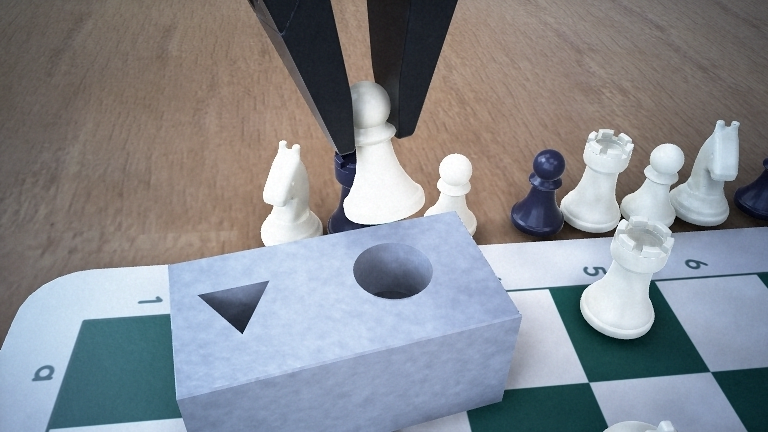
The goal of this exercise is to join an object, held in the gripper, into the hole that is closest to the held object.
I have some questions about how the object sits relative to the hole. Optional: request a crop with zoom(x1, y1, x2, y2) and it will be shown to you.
zoom(230, 20, 550, 340)
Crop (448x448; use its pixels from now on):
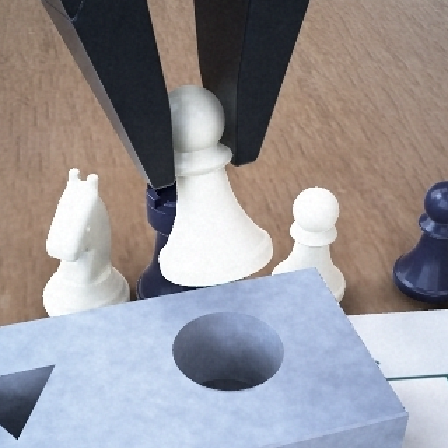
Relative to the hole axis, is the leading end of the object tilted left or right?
Right
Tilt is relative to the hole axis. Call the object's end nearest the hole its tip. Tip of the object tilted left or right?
Right
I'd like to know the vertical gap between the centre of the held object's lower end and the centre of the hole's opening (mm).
18.7
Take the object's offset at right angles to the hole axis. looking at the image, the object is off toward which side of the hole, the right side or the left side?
the left side
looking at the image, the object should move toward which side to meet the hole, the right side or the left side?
the right side
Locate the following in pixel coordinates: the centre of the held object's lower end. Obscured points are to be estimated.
[217, 264]
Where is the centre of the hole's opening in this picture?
[228, 349]
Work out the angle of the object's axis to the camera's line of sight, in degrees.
67
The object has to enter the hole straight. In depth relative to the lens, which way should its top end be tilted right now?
Toward the lens
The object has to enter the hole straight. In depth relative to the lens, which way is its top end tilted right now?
Away from the lens
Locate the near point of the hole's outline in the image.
[227, 390]
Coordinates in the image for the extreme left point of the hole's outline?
[172, 347]
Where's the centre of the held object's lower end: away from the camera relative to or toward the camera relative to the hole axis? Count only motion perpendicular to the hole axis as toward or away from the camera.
Away
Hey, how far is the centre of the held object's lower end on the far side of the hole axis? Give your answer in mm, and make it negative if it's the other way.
2.7
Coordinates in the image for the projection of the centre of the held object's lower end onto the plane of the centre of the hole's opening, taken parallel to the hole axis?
[215, 339]
